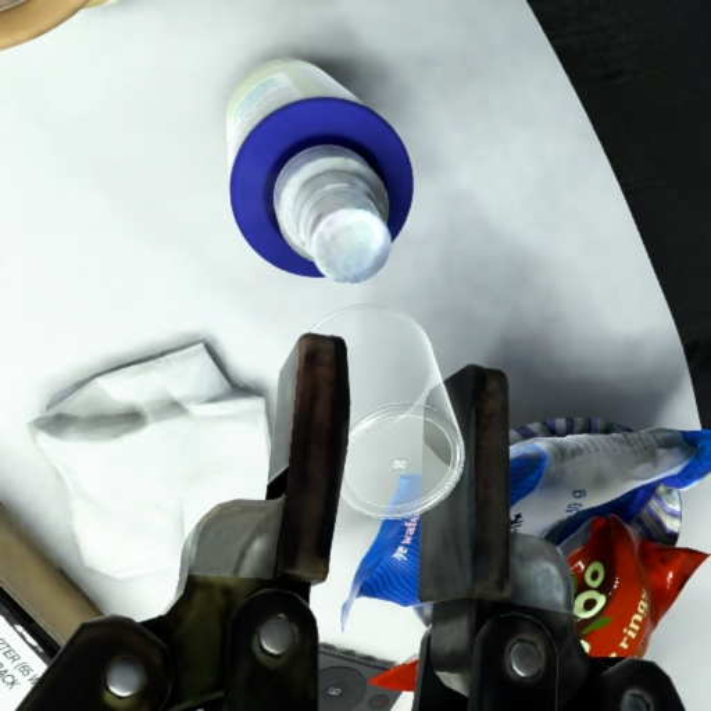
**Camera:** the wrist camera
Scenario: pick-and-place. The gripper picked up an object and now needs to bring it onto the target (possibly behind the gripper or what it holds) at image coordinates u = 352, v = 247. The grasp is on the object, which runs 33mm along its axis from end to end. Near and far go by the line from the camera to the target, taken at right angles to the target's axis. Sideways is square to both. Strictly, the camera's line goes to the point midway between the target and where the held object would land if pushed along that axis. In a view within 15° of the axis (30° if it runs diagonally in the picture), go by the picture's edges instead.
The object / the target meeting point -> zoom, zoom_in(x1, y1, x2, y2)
zoom_in(220, 70, 640, 490)
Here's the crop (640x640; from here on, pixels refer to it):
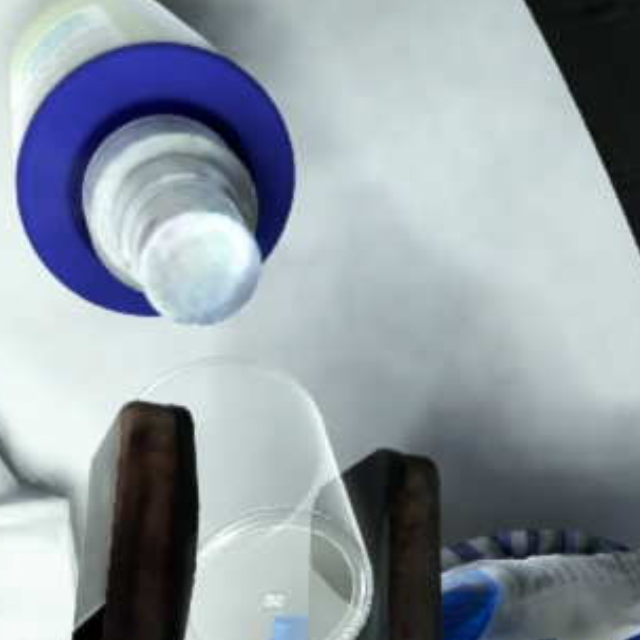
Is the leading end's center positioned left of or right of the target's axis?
Left
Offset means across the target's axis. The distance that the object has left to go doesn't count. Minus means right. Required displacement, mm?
-8 mm
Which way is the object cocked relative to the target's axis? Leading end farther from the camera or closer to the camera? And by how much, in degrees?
1° closer
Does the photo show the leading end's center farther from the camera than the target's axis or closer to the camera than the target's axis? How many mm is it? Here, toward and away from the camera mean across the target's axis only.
13 mm farther
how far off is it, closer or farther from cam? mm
farther, 13 mm
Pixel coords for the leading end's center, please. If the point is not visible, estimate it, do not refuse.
[218, 457]
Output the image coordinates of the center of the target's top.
[201, 270]
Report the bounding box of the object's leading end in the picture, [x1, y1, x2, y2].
[109, 354, 325, 552]
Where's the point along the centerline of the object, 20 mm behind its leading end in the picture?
[249, 537]
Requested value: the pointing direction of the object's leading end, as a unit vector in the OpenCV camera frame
[-0.16, -0.42, 0.89]
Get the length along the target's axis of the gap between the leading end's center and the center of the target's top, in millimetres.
30
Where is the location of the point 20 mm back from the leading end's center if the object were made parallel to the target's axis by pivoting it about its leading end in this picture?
[249, 535]
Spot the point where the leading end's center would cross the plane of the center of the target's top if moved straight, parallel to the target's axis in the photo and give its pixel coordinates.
[184, 369]
